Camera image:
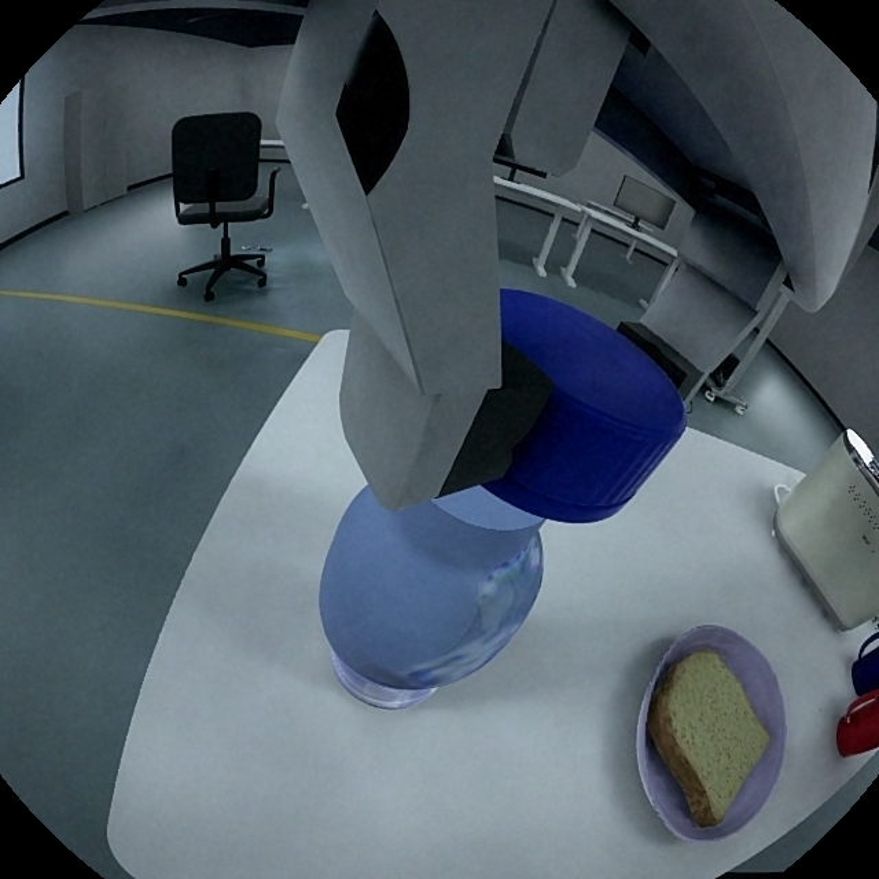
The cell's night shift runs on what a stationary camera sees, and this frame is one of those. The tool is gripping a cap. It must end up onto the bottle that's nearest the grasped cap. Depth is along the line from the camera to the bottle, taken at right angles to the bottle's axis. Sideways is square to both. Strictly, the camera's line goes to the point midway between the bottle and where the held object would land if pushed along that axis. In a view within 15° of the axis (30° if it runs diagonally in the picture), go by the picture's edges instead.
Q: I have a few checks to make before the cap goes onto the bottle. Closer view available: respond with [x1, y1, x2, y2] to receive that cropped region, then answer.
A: [270, 270, 730, 730]
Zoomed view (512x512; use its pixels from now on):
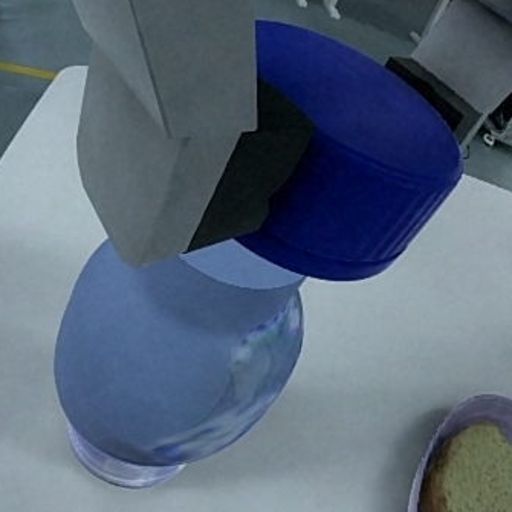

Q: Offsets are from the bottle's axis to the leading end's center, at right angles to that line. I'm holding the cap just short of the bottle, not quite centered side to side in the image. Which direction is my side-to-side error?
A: Rightward.

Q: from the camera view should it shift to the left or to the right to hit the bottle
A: to the left

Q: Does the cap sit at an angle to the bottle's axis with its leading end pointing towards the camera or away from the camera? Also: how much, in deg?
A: Towards, 3°

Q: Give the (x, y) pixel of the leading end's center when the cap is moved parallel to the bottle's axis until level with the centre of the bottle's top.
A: (262, 239)

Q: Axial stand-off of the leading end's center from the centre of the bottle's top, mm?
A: 16 mm

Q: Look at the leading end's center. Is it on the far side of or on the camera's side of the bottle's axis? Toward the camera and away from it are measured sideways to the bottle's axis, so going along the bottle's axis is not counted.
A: Camera's side

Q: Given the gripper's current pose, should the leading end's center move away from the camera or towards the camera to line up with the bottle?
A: Away

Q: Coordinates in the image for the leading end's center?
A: (297, 177)

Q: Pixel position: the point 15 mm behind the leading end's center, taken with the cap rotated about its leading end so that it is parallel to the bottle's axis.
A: (337, 100)

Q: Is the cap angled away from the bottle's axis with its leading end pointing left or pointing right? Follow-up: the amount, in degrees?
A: Left, 2°

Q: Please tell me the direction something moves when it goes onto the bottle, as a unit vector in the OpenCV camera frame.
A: [-0.23, 0.69, 0.69]

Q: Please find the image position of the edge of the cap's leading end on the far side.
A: (318, 125)

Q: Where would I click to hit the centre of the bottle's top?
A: (241, 213)
